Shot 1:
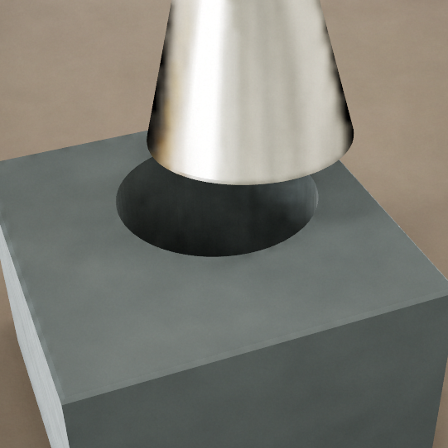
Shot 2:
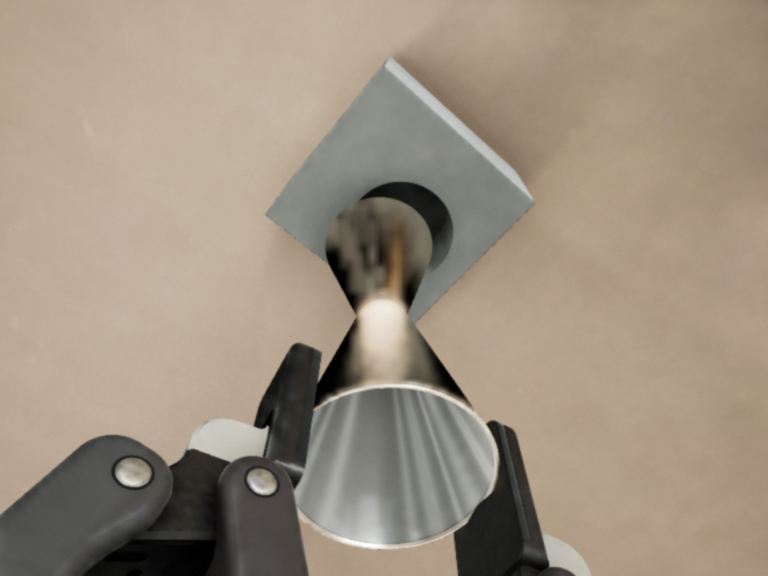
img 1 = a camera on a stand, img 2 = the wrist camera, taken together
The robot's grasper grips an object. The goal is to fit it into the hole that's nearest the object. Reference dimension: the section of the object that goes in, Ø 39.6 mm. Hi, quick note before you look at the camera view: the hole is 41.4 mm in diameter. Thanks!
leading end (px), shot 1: (250, 136)
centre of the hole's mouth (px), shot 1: (217, 194)
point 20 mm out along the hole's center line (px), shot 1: (214, 108)
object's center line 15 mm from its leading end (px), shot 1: (247, 62)
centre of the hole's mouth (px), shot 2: (400, 233)
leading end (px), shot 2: (379, 247)
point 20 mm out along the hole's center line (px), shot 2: (399, 251)
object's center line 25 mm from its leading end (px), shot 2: (380, 278)
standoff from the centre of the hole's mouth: 15.8 mm
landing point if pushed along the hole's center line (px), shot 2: (380, 233)
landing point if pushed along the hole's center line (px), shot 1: (250, 203)
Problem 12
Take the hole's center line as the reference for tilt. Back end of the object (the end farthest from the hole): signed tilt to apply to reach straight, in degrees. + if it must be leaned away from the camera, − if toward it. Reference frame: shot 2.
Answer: -4°
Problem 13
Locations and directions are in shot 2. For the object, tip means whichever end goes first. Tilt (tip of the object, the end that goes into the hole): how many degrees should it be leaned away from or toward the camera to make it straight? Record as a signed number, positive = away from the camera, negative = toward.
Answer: 4°
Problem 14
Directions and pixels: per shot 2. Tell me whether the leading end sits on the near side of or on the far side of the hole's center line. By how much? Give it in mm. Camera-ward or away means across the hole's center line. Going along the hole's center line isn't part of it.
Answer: 0.9 mm to the far side
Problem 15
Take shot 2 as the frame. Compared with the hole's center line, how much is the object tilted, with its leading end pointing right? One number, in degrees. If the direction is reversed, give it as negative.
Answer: -4
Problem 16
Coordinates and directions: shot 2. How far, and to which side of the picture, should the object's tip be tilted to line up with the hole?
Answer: 4° to the right
